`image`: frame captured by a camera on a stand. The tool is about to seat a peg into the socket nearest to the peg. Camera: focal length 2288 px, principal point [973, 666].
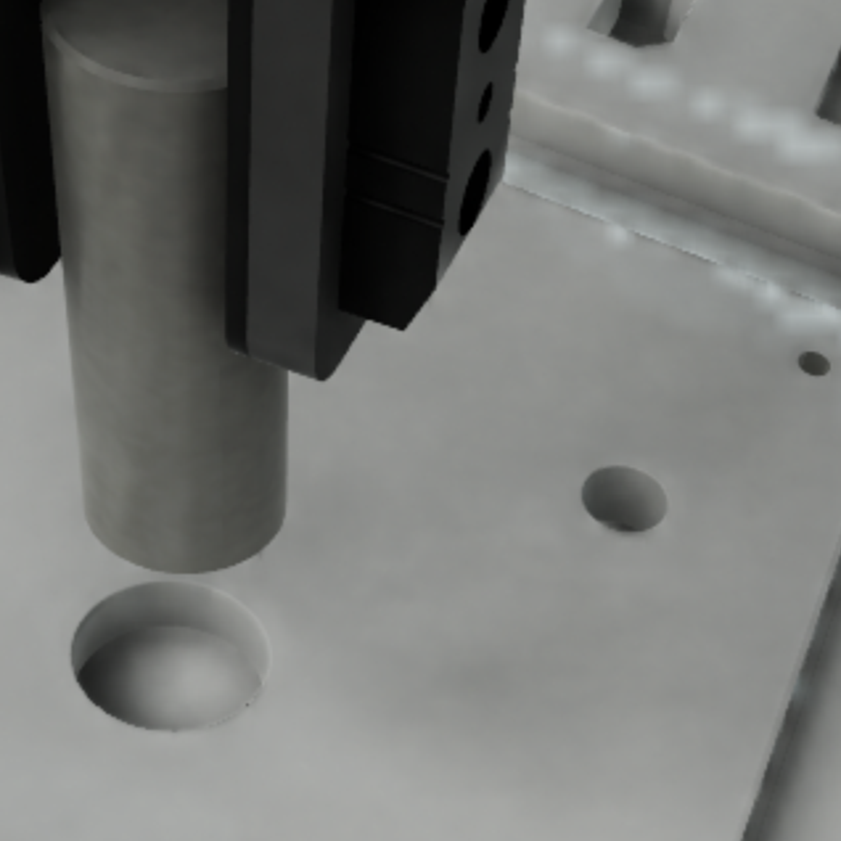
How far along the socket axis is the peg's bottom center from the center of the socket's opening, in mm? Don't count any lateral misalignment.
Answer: 25 mm
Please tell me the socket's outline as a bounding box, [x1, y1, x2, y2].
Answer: [72, 581, 268, 728]
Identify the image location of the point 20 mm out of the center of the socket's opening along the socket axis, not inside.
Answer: [177, 515]
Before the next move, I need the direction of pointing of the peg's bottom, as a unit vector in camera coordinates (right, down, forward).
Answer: [-0.23, 0.62, 0.75]
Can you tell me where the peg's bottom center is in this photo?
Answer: [186, 505]
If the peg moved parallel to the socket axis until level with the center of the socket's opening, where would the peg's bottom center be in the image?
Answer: [177, 683]
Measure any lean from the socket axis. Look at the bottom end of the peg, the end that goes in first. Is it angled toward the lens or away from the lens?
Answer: toward
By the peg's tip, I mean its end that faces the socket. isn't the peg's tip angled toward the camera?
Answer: yes
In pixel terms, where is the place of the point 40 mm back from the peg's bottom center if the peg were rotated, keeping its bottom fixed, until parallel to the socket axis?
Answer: [203, 139]
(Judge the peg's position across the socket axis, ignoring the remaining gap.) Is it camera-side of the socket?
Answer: Yes.
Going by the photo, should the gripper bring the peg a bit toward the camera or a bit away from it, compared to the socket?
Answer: A bit away from the camera, 3 mm.
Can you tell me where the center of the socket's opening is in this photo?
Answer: [171, 653]
